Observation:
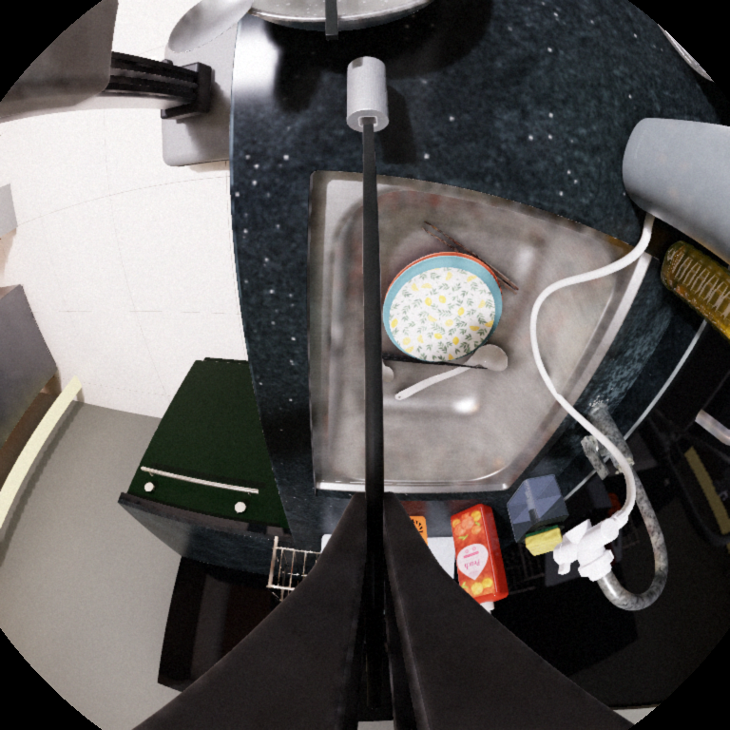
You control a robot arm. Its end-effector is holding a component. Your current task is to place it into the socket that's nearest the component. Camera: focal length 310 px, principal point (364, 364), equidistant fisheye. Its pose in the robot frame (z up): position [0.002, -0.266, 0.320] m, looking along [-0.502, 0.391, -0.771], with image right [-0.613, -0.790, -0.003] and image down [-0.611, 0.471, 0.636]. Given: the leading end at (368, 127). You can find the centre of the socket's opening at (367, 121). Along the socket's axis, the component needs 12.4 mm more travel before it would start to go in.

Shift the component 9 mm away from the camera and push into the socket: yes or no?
No. Swing the component's back end 30 degrees away from the camera, pivoting on its leading end. Then make that move, and slide it straight in.
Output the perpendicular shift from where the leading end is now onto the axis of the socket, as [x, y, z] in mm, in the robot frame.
[-4.0, 3.1, -8.0]
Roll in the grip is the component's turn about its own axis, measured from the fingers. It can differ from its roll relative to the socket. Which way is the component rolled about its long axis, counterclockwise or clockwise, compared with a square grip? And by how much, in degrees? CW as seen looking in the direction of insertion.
Unclear from this view: probably between 7 degrees clockwise and 36 degrees counterclockwise. A closer look or another angle would help.
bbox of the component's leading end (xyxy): [362, 123, 374, 132]
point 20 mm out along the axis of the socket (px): (368, 146)
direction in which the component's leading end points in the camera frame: [0.00, -0.92, 0.39]
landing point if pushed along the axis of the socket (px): (368, 112)
